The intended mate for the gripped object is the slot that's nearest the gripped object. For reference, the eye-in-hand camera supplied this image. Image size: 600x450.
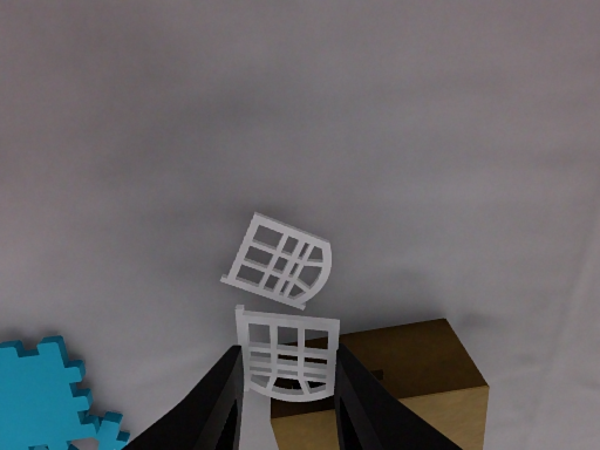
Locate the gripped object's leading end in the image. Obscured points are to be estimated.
[288, 398]
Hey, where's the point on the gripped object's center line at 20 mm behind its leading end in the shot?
[287, 351]
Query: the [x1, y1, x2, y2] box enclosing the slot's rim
[291, 369, 385, 393]
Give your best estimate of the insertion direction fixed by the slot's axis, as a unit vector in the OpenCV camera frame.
[0.16, 0.89, 0.43]
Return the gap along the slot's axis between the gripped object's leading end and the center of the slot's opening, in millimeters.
3
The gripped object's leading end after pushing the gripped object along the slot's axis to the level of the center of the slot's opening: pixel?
[289, 404]
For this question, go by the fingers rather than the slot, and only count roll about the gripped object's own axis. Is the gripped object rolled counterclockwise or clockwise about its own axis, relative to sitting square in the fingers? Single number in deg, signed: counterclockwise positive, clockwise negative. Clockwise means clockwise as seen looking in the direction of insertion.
-10
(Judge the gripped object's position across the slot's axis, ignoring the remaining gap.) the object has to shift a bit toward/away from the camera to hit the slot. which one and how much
away, 4 mm
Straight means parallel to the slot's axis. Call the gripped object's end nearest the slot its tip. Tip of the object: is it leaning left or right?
Left.
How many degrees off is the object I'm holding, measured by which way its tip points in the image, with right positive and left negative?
-10°
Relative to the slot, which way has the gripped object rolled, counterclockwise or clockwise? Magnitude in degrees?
11° clockwise
